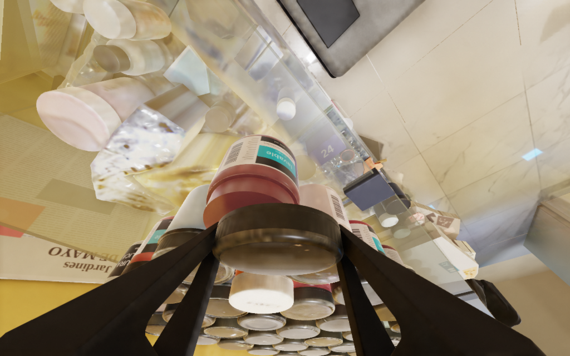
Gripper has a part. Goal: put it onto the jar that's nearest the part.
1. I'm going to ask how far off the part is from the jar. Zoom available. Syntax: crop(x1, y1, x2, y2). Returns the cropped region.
crop(140, 50, 420, 330)
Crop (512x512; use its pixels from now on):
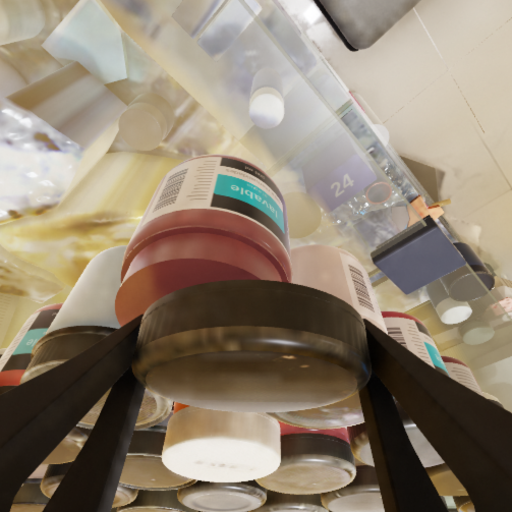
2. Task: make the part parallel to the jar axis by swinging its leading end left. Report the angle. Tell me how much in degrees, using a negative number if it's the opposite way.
-1
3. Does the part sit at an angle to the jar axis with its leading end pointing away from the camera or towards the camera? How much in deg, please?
Towards, 12 degrees
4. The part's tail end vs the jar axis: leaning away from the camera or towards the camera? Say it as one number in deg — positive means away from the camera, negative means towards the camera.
12
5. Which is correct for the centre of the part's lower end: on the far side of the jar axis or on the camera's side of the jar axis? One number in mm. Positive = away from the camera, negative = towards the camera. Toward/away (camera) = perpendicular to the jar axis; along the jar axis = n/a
-10
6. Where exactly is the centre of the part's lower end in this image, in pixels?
[253, 337]
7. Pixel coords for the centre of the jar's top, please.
[201, 320]
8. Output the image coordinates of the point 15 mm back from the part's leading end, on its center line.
[252, 387]
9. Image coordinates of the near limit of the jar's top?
[203, 258]
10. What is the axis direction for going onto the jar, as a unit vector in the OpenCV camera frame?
[0.00, -0.61, 0.79]
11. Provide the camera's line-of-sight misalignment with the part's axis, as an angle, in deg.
67 degrees
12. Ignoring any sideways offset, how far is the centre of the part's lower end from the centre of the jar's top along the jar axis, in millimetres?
13 mm
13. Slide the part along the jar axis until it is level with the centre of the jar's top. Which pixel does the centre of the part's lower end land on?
[254, 306]
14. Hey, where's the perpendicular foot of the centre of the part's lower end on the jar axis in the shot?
[195, 351]
